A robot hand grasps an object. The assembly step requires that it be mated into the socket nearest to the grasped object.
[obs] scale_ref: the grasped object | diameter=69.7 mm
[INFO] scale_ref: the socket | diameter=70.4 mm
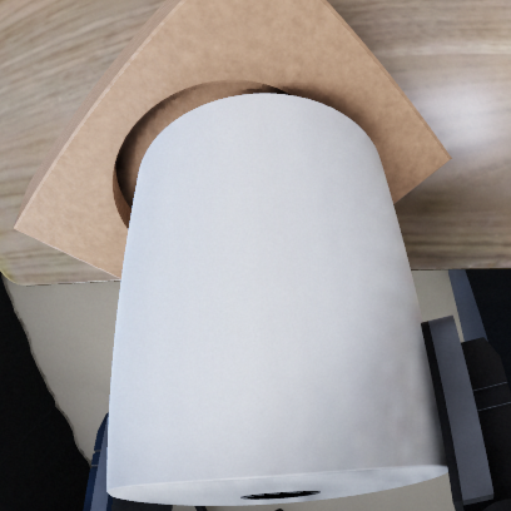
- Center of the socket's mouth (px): (225, 185)
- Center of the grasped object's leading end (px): (260, 193)
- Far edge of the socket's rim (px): (249, 261)
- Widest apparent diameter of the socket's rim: 224 px
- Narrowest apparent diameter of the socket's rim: 183 px
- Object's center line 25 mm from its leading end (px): (264, 266)
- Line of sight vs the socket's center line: 35°
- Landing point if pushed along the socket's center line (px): (252, 168)
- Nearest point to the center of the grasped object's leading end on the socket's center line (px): (231, 211)

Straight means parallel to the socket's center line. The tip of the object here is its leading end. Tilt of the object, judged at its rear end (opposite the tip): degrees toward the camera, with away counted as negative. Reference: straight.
-10°

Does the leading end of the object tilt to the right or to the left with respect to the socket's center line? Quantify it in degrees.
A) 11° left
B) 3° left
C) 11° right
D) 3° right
C

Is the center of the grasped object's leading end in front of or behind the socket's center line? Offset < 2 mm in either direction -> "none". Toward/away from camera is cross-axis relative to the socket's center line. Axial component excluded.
In front

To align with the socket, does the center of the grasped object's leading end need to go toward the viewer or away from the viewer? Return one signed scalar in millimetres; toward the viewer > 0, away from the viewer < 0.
-3.5
